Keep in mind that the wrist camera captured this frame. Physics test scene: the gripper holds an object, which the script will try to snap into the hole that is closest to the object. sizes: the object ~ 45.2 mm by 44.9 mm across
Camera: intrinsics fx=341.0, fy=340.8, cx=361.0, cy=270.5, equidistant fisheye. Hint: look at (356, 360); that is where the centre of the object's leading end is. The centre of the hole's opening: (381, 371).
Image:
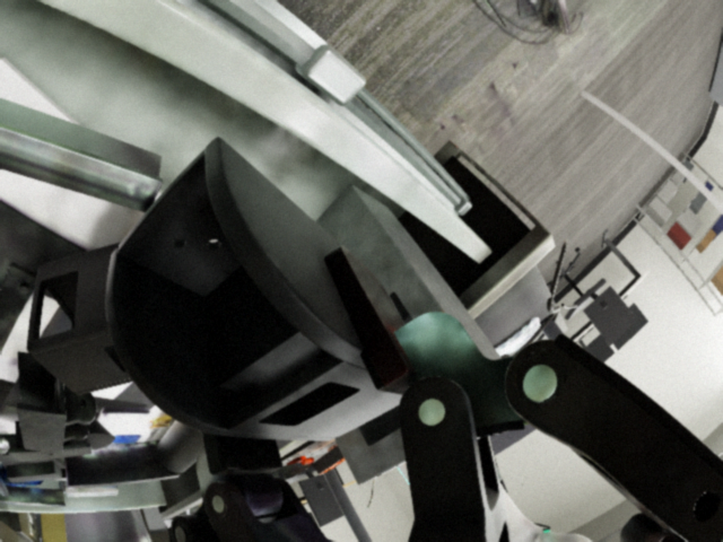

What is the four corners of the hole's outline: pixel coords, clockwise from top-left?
(322, 355), (394, 290), (458, 389), (368, 446)
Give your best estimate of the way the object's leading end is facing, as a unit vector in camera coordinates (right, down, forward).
[0.47, 0.41, 0.78]
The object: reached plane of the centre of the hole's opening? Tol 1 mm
no
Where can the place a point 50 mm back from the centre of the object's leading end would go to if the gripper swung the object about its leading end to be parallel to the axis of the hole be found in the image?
(238, 357)
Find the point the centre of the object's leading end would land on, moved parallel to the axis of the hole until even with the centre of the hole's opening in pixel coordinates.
(384, 360)
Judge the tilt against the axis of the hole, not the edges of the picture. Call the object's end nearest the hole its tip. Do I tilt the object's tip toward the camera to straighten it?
Yes.
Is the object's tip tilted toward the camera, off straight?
No.
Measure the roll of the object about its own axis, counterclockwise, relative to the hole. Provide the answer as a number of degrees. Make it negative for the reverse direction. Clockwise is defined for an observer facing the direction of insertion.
-2
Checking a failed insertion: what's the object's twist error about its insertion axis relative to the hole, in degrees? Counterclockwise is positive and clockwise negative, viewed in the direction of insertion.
-2°
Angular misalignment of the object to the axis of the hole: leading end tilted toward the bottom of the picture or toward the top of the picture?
down
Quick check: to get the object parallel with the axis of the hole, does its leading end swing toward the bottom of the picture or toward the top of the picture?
up
